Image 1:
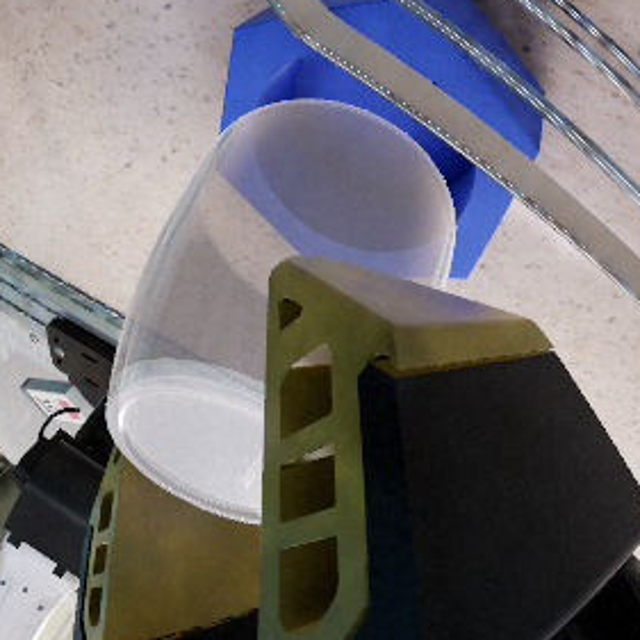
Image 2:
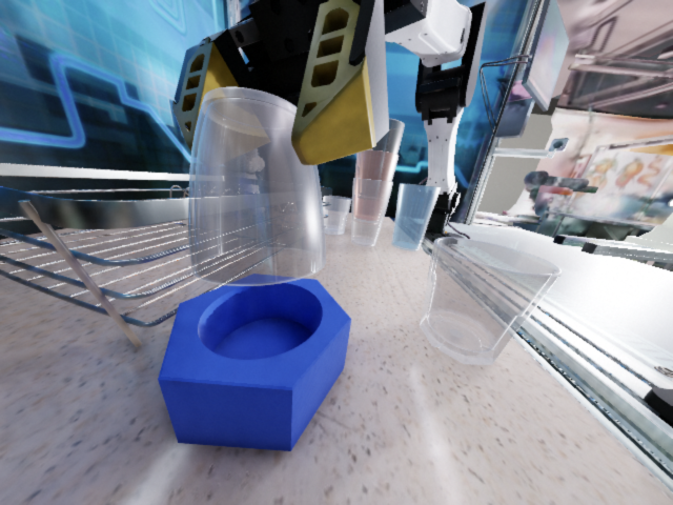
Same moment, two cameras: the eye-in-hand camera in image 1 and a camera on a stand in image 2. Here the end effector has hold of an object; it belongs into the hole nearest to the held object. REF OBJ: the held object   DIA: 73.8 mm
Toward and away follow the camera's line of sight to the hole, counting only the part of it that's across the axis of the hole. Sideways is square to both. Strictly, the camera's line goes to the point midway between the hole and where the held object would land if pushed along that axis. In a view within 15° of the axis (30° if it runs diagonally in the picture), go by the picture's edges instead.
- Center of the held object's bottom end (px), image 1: x=322, y=221
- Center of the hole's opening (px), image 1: x=358, y=158
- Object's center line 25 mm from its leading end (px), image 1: x=298, y=277
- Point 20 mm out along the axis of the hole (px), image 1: x=338, y=190
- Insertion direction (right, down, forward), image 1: [0.40, -0.65, 0.64]
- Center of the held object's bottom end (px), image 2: x=265, y=261
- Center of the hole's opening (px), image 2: x=266, y=310
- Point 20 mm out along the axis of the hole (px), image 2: x=265, y=284
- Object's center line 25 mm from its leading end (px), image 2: x=263, y=220
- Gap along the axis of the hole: 36 mm
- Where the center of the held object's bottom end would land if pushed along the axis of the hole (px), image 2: x=267, y=309
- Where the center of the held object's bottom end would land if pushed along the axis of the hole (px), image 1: x=361, y=160
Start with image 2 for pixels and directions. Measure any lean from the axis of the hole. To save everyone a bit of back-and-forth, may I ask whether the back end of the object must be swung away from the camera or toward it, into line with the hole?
Toward
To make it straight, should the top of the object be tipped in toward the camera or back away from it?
It should be tipped 7 degrees in toward the camera.
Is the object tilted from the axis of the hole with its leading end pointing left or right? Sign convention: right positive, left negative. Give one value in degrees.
1
